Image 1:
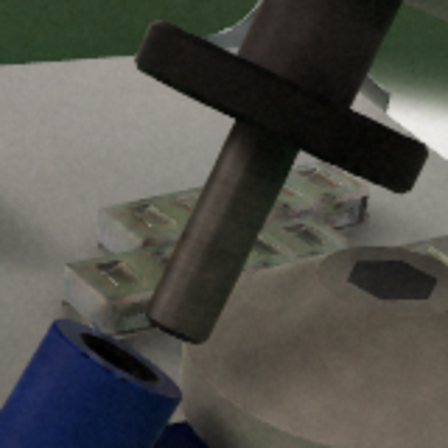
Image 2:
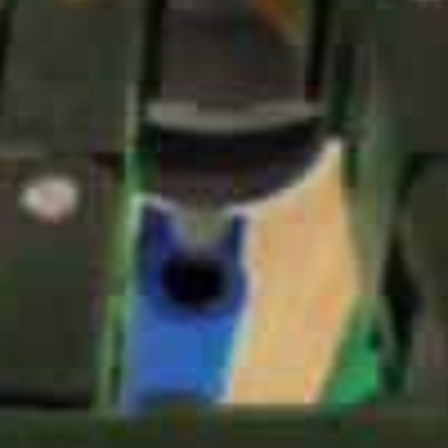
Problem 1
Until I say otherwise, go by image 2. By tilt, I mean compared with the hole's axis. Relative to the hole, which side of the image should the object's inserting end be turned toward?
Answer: Left

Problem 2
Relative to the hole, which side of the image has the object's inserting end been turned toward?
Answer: Right

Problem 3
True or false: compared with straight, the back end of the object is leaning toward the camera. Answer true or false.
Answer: true

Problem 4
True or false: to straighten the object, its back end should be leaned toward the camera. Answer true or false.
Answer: false

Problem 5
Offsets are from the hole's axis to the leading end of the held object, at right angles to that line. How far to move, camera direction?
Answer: 5 mm toward the camera.

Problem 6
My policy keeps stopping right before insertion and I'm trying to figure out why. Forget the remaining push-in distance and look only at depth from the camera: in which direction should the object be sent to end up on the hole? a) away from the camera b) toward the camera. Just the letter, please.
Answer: b
